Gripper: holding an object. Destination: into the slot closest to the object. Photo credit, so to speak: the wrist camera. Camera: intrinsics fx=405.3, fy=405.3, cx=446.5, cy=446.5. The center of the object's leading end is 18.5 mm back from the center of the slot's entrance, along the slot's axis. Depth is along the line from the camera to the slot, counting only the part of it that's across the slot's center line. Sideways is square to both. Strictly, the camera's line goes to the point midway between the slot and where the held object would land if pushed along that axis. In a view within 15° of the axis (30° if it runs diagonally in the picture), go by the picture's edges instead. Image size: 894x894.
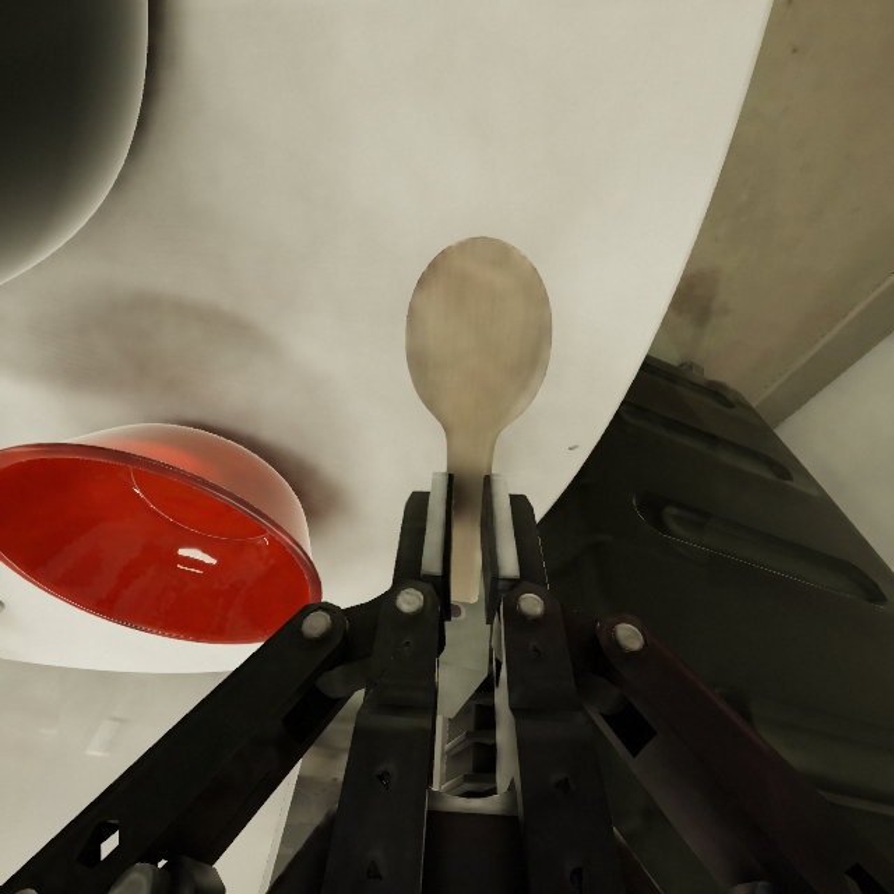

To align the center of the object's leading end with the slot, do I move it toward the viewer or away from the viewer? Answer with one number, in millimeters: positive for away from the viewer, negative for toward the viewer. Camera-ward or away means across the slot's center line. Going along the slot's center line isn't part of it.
3.6
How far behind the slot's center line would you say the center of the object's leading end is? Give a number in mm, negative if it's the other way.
-3.6
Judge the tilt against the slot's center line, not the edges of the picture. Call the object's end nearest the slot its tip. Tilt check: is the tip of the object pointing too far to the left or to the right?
right
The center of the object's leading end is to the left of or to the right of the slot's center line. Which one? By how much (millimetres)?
right, 3.4 mm
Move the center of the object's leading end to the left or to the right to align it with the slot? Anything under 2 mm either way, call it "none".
left
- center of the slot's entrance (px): x=445, y=608
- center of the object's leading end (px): x=460, y=597
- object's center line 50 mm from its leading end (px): x=465, y=513
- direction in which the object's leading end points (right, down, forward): [-0.01, 0.77, 0.63]
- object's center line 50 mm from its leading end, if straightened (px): x=501, y=519
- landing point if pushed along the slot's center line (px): x=448, y=619
